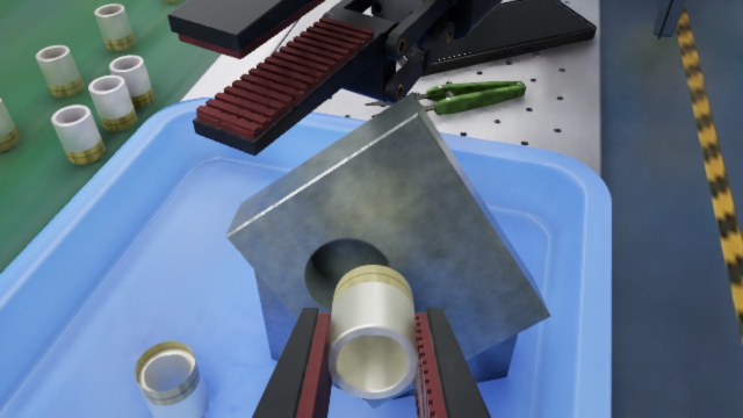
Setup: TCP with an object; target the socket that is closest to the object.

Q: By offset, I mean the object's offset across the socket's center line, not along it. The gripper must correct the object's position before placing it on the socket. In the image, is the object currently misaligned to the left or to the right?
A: To the right

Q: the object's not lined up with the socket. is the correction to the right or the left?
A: to the left

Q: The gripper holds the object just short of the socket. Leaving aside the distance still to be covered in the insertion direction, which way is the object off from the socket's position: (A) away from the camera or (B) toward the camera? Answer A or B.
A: B

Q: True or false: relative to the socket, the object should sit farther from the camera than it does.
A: True
